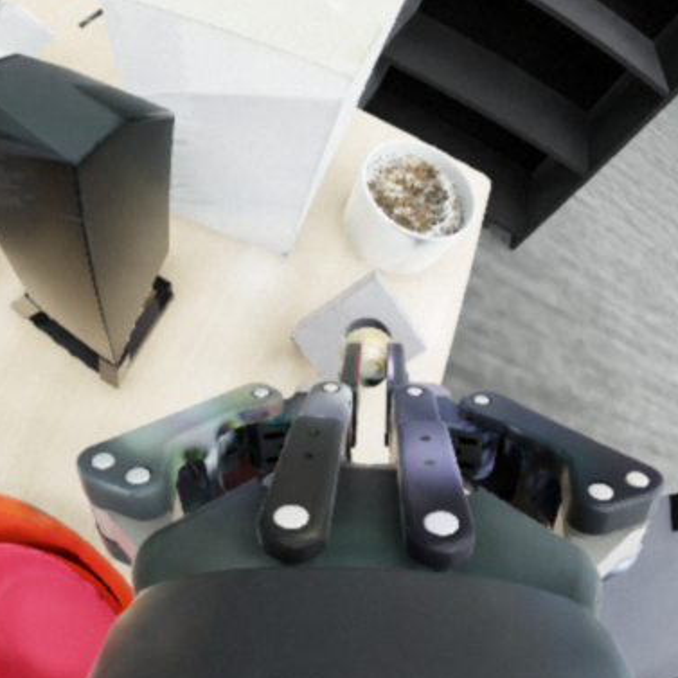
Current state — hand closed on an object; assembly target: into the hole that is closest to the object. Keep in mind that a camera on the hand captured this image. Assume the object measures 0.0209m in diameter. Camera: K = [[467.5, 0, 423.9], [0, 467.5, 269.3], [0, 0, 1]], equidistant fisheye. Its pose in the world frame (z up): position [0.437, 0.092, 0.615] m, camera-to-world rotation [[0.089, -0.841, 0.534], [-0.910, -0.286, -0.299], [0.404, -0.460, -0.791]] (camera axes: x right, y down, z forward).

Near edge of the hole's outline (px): (367, 317)
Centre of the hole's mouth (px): (366, 341)
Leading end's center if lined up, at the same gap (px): (365, 370)
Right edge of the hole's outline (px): (391, 342)
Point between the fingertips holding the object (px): (373, 369)
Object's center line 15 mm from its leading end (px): (367, 365)
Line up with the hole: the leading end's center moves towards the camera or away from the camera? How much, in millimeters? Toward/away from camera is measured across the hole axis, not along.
6.9 mm away
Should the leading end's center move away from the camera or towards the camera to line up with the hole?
Away
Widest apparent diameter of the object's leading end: 54 px
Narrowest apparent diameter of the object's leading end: 51 px
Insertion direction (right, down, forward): [-0.11, -0.13, 0.99]
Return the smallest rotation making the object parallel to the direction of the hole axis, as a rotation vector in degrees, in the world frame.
[0, -1, 0]
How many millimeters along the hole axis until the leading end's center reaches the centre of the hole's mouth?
Hard to tell at this size: probably 21 to 45 mm. A closer look would settle it.
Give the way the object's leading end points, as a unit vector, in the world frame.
[0.61, -0.16, -0.78]
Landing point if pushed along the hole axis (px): (368, 327)
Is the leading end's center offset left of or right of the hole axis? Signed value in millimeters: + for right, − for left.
0.6
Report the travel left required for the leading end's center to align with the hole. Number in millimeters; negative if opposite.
0.6
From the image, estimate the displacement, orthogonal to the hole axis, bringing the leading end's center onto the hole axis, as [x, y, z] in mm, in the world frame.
[-5.4, -1.3, -4.2]
